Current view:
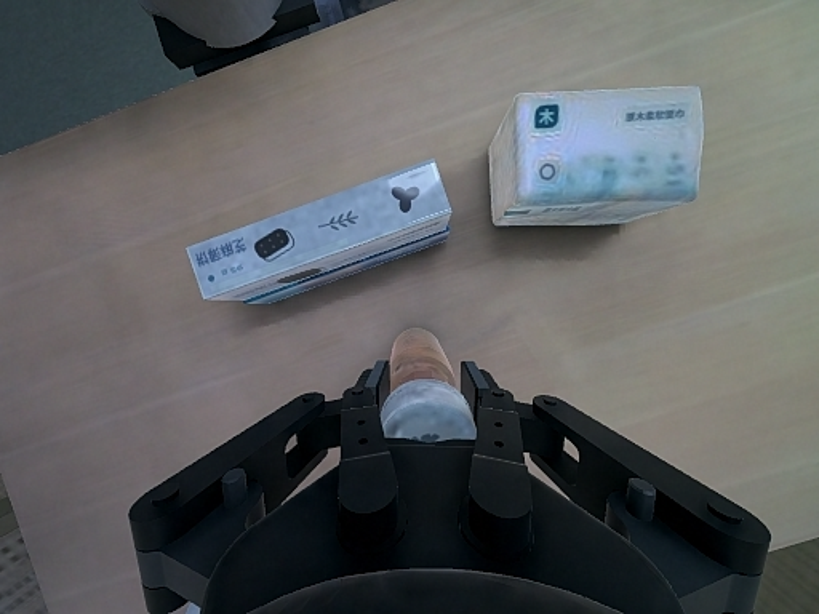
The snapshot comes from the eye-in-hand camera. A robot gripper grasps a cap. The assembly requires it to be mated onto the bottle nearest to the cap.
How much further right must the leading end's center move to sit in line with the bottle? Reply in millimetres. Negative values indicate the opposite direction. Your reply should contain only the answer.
0

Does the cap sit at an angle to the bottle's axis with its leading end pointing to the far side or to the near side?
Near side

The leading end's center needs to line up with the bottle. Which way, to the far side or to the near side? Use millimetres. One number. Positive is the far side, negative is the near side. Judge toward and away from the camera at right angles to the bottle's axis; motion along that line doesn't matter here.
3
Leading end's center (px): (425, 421)
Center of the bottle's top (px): (424, 409)
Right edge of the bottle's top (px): (458, 407)
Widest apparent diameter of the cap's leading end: 92 px
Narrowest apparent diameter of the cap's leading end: 84 px
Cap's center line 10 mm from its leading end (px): (426, 436)
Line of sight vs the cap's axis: 33°
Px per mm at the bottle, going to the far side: 1.9
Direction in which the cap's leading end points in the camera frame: [0.02, -0.16, 0.99]
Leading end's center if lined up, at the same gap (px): (425, 428)
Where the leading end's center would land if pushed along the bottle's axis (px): (424, 403)
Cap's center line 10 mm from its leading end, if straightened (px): (426, 432)
